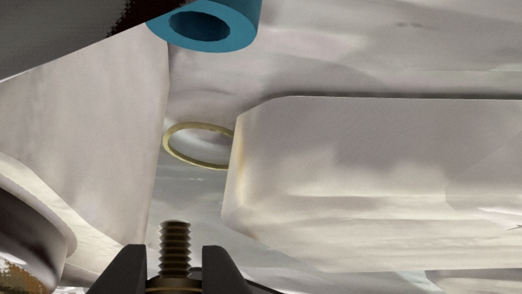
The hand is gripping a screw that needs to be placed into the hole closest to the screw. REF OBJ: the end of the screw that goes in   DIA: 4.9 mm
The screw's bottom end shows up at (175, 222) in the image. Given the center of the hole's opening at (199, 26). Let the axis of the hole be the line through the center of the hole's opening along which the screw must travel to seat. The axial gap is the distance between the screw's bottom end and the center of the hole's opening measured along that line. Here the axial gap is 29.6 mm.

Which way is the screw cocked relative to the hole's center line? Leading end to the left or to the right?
Left

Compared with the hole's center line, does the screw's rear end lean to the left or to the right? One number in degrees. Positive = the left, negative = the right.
-10

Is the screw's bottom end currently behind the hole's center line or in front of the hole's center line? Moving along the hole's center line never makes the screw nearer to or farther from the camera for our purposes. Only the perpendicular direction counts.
Behind

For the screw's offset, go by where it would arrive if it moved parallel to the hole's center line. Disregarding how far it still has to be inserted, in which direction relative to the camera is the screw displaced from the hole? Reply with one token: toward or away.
away

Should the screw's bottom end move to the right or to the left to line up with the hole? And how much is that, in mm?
Left, 1.9 mm

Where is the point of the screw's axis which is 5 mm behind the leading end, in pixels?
(174, 255)

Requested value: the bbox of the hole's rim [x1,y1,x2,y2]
[168, 10, 230, 41]

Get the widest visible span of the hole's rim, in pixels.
63 px

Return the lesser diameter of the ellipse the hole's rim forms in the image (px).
28 px

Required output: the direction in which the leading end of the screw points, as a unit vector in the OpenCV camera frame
[0.00, -0.92, 0.38]

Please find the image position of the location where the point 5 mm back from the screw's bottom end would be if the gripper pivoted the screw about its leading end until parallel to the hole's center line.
(169, 255)

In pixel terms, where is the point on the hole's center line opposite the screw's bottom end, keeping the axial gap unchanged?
(164, 210)

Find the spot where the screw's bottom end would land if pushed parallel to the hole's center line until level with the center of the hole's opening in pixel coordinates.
(208, 45)
